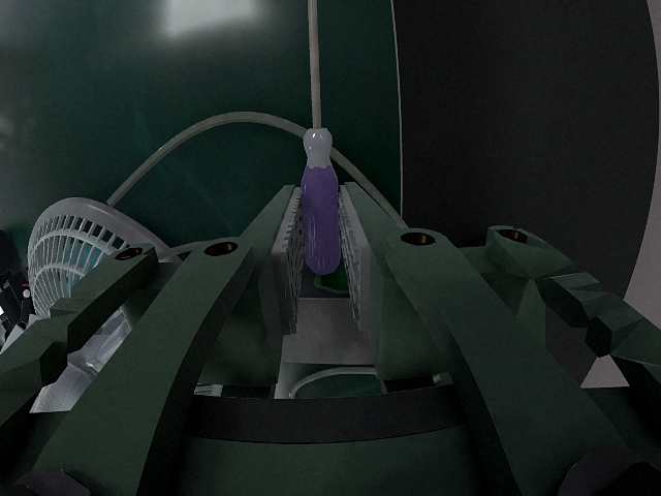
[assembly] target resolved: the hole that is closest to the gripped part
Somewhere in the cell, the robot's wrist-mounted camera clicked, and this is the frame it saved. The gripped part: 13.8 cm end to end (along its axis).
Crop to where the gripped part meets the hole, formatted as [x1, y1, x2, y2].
[230, 130, 400, 300]
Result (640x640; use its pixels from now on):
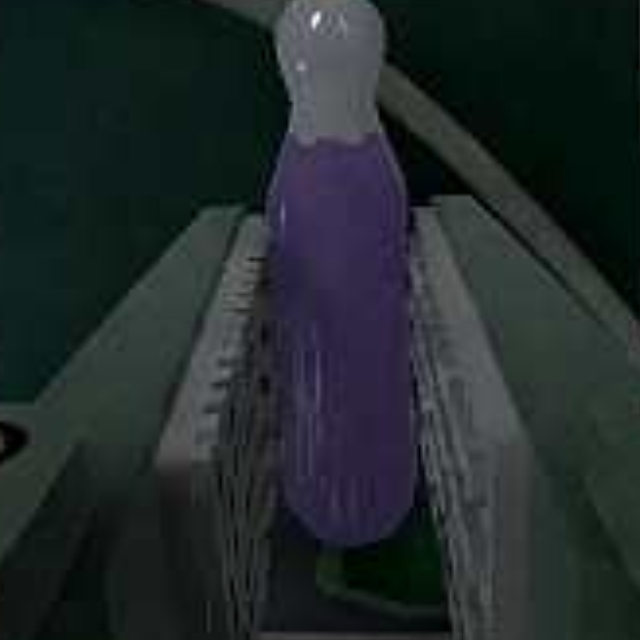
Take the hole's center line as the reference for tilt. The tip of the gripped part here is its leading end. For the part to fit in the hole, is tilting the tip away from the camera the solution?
No
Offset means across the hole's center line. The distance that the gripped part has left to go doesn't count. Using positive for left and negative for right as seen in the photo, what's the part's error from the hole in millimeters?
+8.4 mm
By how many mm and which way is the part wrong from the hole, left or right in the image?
8.4 mm left
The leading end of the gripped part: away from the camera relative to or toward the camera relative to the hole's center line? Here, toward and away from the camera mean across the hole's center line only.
away
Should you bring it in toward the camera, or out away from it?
In toward the camera
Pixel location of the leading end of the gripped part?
(353, 523)
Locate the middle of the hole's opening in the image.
(426, 558)
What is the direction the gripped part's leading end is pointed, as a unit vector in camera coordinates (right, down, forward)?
[0.03, 0.88, 0.48]
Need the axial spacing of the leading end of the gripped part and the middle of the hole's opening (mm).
0.8 mm
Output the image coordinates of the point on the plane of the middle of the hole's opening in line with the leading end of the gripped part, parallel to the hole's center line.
(353, 529)
